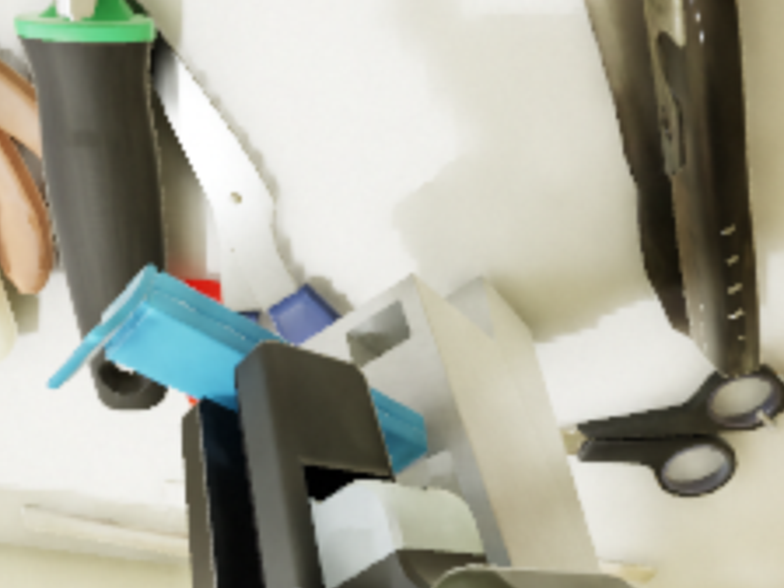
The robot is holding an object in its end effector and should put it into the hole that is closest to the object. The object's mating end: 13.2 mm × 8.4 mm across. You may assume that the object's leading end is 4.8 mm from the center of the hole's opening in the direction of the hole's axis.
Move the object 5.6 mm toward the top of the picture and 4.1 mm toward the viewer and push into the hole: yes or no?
No. That move goes the wrong way. Swing the object's tail end 15° toward the viewer, pivoting on its leading end. Shift the object 5.6 mm toward the bottom of the picture and 4.1 mm toward the viewer. Then guide it straight in.
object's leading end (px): (402,450)
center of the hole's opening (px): (421,493)
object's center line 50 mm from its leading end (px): (160,330)
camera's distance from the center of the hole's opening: 12.9 cm
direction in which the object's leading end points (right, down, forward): [0.73, 0.48, 0.49]
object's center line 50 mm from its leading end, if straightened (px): (195,349)
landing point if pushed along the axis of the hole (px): (416,457)
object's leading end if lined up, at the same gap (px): (407,487)
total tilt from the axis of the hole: 15°
